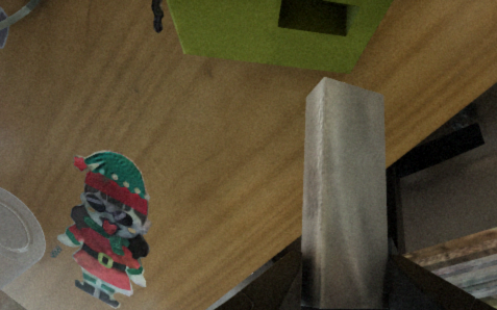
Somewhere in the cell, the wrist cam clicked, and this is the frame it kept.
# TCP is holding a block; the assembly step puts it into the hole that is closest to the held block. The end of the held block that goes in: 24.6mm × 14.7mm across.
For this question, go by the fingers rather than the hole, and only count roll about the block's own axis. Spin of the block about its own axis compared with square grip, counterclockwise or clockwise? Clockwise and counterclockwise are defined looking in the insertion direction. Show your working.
Across its leading end, its midline runs from (314, 86) to (372, 103)
Square in the fingers, that would run from (310, 94) to (378, 96)
So it's rolled about 25° clockwise
Answer: Clockwise
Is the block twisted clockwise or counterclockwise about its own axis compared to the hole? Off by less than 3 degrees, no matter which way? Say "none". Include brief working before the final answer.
Across its leading end, its midline runs from (314, 86) to (372, 103)
Matched to the hole, that would run from (311, 91) to (376, 99)
So it's rolled about 14° clockwise
Answer: Clockwise
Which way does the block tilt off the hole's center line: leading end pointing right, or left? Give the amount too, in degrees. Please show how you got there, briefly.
Leading end at (344, 95)
50 mm back along its center line: (344, 230)
If it were straight, that would be at (342, 232)
The difference has a component of 1.0 px right
At about 2.95 px/mm, that's 1.0 / 2.95 = 0.3 mm
Its back end leans asin(0.3 / 50) = 0° that way
Answer: 0 degrees
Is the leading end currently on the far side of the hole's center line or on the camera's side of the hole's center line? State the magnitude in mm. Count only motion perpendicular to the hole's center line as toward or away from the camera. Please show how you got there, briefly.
Leading end at (344, 95), hole at (317, 17)
Gap along the axis ≈ 27.0 mm
Pushed straight in, it lands at (345, 26)
Its miss has a component of 10.0 px away from the camera
Scale that way ≈ 1.8 px/mm
Offset = 10.0 / 1.8 = 5.6 mm
Answer: Far side, 5.6 mm
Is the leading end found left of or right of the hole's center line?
Right
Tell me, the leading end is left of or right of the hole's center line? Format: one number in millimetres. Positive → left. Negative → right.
-10.6
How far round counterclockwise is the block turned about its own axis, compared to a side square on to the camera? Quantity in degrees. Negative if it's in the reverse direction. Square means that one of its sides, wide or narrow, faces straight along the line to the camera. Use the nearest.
-30
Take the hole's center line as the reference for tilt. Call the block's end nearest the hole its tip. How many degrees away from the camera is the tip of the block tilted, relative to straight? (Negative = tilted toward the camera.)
6°
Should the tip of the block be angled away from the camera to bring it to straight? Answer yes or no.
no
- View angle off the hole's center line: 54 degrees
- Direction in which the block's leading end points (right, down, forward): [0.03, -0.97, 0.23]
